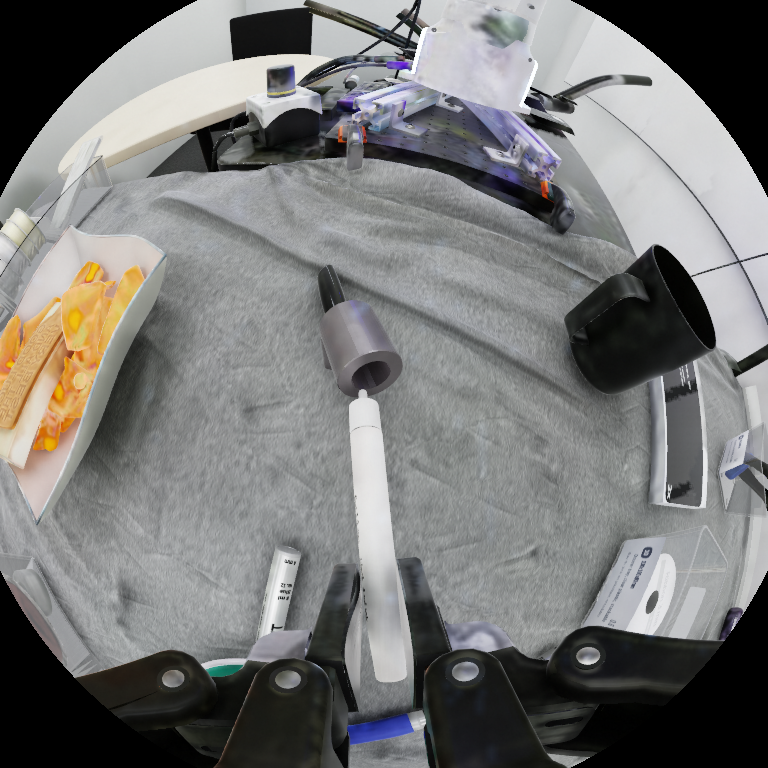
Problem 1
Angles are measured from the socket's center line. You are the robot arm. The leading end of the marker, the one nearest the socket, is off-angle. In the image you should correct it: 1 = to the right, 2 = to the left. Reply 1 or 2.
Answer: 2

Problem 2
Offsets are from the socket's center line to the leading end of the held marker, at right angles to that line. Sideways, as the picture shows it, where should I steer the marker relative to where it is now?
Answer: Further right

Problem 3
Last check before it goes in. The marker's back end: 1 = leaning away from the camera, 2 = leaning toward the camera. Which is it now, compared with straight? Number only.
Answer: 2

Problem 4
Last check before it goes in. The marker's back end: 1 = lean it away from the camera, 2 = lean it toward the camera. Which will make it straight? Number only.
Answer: 1

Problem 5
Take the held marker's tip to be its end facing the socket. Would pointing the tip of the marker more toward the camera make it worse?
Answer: No

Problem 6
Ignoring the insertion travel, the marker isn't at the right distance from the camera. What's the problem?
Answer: It's too far from the camera.

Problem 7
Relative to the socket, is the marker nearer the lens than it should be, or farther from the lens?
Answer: Farther
